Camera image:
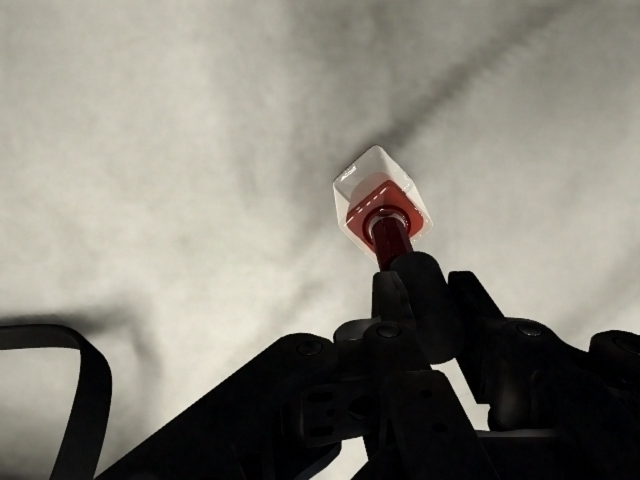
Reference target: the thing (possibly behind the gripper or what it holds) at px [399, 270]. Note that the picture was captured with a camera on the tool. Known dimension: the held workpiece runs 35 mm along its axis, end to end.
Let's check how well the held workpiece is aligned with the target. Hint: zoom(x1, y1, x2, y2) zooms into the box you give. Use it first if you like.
zoom(330, 210, 500, 380)
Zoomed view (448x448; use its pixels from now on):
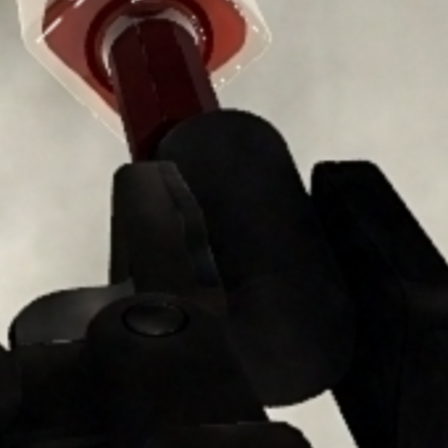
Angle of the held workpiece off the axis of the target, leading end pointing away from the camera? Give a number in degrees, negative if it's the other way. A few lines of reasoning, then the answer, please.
If it were straight, the held workpiece would be seen about 33° from end-on
It's seen about 32° from end-on
Its rear end leans 33 - 32 = 1° towards the camera, so its leading end points away from the camera
=> 1
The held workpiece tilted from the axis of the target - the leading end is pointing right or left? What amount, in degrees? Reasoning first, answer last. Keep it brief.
Leading end at (220, 169)
30 mm back along its center line: (269, 316)
If it were straight, that would be at (272, 320)
The difference has a component of 1.4 px left
At about 9.87 px/mm, that's 1.4 / 9.87 = 0.1 mm
Its rear end leans asin(0.1 / 30) = 0° that way
=> 0 deg
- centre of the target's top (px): (184, 160)
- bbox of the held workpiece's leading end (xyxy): [150, 107, 290, 228]
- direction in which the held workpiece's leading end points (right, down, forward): [-0.02, -0.45, 0.89]
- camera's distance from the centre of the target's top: 18.8 cm
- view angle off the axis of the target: 32 deg
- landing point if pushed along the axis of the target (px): (214, 151)
